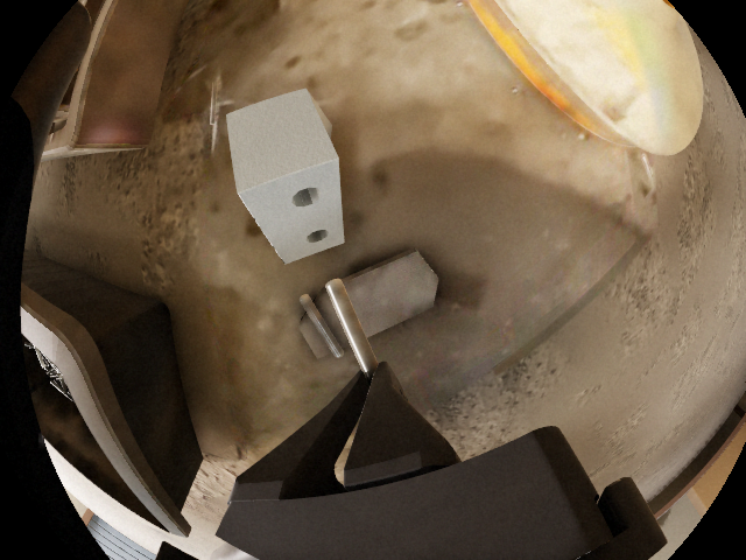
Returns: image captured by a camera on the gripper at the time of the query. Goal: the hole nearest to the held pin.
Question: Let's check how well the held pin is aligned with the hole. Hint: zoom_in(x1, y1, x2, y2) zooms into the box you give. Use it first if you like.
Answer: zoom_in(220, 190, 400, 370)
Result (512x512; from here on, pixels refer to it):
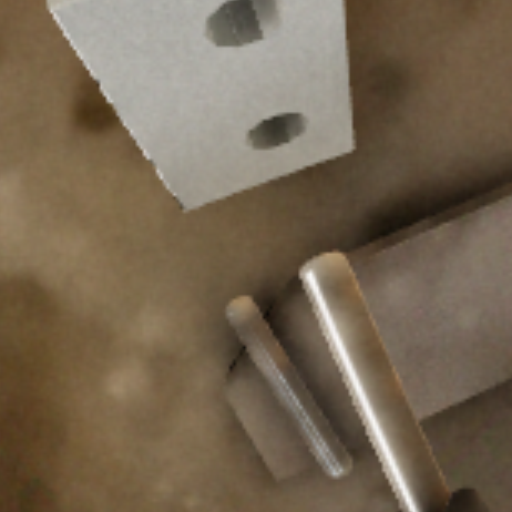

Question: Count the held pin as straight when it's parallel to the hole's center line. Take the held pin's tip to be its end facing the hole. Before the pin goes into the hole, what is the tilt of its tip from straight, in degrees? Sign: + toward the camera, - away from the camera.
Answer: +7.2°

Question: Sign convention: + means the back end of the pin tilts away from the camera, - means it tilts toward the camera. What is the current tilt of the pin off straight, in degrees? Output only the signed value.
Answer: +7.2

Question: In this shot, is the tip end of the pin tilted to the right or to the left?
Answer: It's tilted to the left.

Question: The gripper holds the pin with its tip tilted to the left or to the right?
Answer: The tip is tilted to the left.

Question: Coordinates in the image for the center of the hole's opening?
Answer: (276, 131)

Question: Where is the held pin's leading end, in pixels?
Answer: (319, 258)

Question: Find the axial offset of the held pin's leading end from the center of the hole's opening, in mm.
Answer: 22.8 mm

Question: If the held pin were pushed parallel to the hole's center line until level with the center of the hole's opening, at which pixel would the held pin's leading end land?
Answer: (272, 128)
